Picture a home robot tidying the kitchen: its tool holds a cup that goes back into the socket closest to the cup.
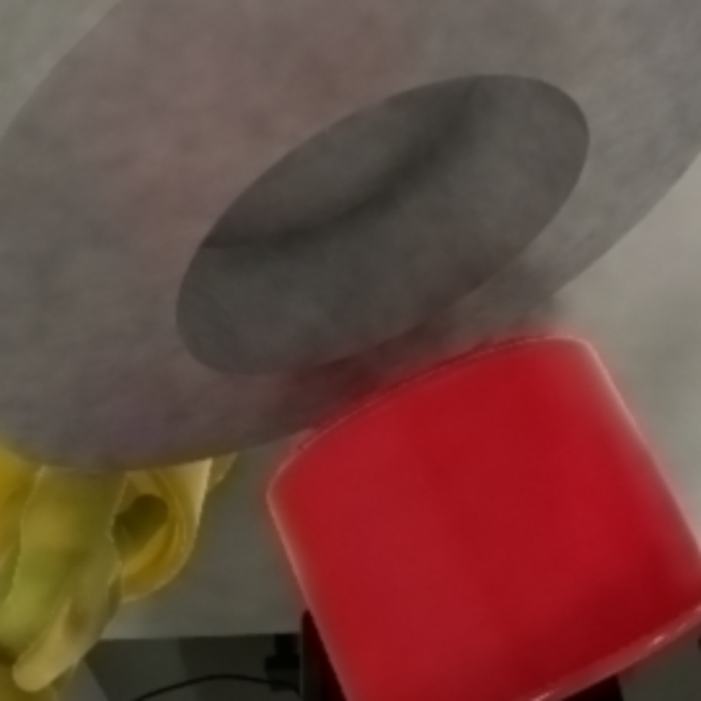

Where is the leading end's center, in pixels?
(426, 416)

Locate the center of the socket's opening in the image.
(394, 246)

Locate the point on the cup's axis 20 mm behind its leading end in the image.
(480, 530)

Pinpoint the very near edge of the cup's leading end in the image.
(395, 377)

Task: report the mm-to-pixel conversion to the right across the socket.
7.6

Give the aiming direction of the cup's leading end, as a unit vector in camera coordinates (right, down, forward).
[-0.41, -0.90, 0.11]

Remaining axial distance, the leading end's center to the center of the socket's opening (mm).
15.5 mm

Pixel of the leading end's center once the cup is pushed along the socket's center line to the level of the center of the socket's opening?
(381, 337)

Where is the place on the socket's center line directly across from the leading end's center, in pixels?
(452, 341)

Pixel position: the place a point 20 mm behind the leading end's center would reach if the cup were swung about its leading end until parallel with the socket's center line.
(487, 526)

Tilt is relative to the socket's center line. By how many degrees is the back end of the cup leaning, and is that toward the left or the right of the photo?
4°, toward the left.

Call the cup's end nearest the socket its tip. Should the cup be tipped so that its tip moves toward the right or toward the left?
Its tip should move toward the left.

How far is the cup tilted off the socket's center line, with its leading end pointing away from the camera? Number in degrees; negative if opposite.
-1

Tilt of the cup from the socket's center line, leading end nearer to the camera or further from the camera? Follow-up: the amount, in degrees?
1 degree nearer

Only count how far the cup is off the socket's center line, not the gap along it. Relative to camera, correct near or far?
Near

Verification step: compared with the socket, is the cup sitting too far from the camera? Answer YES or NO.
YES
